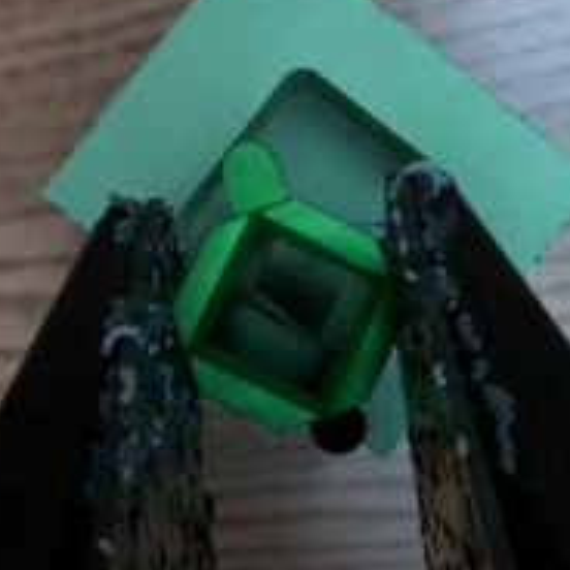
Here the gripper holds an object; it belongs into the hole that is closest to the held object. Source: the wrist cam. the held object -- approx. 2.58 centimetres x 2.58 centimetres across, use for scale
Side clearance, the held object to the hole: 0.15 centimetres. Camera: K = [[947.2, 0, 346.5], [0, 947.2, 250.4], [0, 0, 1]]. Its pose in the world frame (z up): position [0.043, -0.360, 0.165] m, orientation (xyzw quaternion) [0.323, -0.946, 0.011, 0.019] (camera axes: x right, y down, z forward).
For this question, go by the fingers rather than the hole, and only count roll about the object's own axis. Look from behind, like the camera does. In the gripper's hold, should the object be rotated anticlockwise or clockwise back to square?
It should be rotated anticlockwise by 32.4 degrees.
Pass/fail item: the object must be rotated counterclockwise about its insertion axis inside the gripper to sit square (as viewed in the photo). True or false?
True
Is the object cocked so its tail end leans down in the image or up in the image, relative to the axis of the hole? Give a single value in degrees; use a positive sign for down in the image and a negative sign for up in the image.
1.3
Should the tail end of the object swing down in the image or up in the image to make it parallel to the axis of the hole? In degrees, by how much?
up, 1.3°
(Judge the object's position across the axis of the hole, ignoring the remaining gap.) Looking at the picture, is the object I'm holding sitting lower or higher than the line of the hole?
lower
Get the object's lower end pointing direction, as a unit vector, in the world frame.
[0.01, -0.02, -1.00]
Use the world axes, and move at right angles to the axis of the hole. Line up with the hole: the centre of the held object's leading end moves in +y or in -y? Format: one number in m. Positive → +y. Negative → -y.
-0.009
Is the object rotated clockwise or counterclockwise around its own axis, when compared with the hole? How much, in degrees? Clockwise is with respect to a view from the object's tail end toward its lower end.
counterclockwise, 11.8°
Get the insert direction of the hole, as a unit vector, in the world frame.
[0.00, 0.00, -1.00]
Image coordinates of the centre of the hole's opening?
(318, 210)
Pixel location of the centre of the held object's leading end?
(298, 285)
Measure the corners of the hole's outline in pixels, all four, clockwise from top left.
(298, 57), (470, 191), (337, 362), (164, 229)
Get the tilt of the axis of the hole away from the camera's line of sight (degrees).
3.0°
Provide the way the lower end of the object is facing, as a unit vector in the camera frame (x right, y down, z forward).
[-0.03, -0.01, 1.00]
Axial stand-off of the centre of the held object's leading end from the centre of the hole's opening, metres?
Can't tell exactly from nearly end-on: roughly 0.000 to 0.004 m. A look from the side would settle it.
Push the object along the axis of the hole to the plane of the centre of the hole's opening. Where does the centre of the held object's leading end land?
(298, 285)
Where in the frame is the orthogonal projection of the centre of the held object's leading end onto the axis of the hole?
(318, 209)
